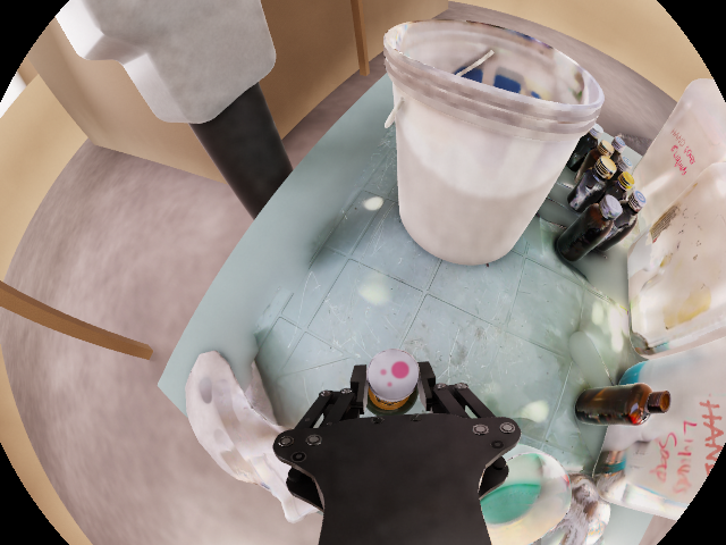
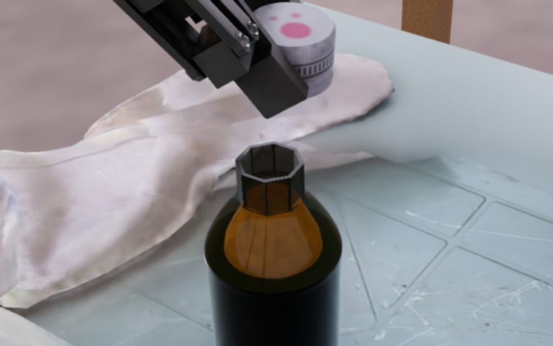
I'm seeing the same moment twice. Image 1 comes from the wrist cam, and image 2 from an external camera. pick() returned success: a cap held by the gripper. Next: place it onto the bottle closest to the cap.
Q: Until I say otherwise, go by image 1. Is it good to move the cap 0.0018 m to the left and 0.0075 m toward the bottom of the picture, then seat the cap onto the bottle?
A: No. Tilt the cap's back end 4.1° toward the bottom of the picture, pivoting on its leading end. Then make that move, and slide it straight on.
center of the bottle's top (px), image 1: [389, 389]
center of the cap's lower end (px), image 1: [392, 377]
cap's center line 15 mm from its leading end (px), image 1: [393, 374]
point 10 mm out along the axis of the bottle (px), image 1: [389, 390]
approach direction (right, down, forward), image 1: [0.09, 0.40, 0.91]
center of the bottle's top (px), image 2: [269, 161]
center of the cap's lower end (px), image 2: [287, 74]
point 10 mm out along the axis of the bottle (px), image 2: [267, 137]
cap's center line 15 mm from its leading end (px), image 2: [289, 33]
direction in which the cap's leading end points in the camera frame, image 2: [-0.04, 0.78, 0.63]
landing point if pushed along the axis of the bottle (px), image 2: [290, 165]
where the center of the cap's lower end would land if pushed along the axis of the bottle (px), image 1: [391, 379]

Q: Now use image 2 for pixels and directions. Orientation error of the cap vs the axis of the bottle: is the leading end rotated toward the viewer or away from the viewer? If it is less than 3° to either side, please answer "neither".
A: neither
